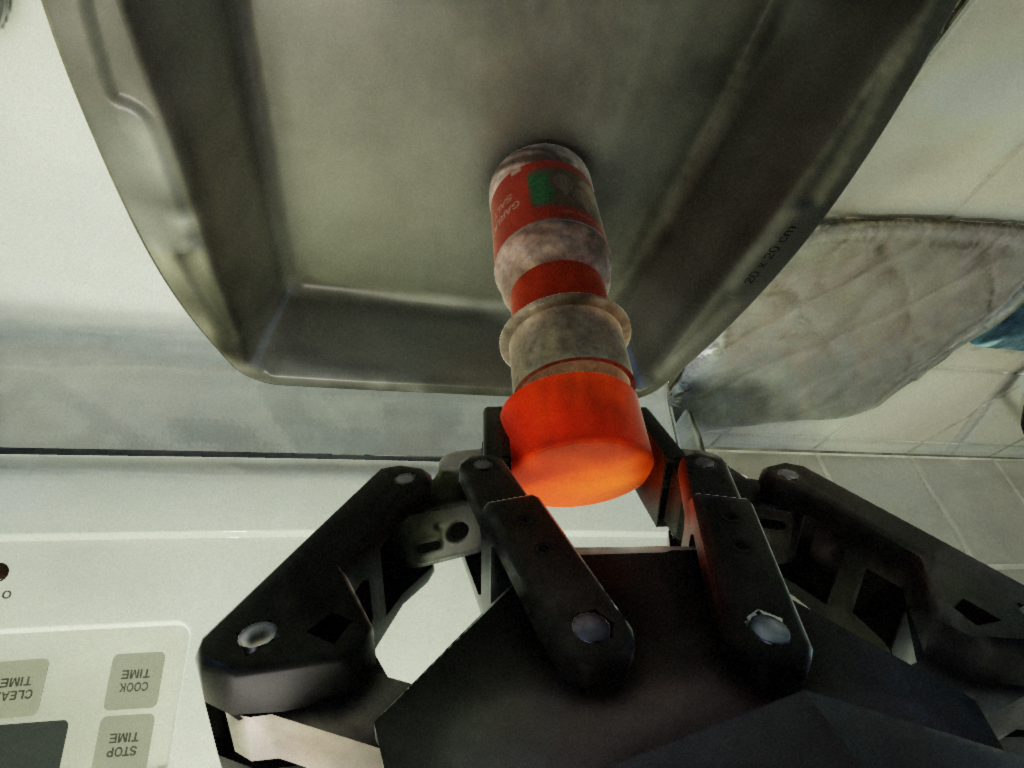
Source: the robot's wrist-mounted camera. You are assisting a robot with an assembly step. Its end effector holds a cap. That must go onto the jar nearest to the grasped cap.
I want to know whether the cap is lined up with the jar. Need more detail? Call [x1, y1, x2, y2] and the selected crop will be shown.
[410, 270, 640, 500]
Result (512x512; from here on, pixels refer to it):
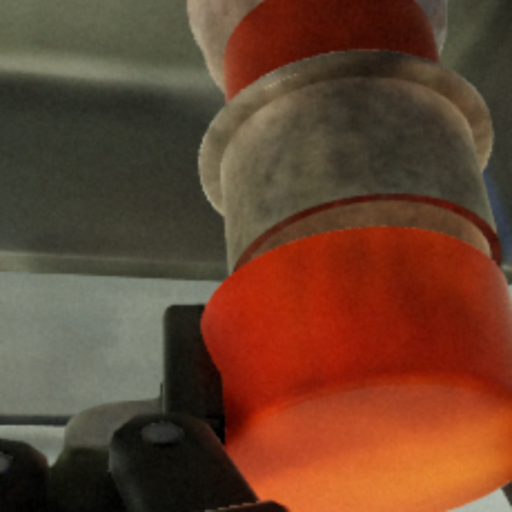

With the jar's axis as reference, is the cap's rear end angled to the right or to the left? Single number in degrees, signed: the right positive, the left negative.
-1

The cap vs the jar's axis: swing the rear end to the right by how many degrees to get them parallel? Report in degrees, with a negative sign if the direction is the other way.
1

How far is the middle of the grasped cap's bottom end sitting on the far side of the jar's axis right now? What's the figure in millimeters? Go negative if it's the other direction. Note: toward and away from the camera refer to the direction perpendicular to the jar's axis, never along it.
2.3

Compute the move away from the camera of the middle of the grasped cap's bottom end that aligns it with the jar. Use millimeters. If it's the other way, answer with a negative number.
-2.3

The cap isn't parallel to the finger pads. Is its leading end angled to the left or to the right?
Left

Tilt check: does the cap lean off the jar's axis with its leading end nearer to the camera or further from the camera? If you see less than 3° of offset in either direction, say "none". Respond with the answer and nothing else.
none

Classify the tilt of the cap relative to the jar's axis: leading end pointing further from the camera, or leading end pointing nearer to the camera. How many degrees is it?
0°

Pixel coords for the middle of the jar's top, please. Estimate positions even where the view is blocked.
(365, 279)

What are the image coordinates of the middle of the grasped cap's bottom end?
(353, 318)

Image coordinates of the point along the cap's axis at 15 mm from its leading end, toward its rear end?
(368, 412)

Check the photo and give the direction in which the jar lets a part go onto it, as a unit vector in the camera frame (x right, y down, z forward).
[-0.08, -0.81, 0.59]

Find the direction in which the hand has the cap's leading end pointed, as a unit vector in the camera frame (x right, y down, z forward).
[-0.07, -0.80, 0.59]

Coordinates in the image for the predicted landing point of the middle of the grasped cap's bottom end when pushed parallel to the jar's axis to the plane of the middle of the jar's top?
(348, 291)

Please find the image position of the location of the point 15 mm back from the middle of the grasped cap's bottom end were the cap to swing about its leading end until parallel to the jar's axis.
(369, 412)
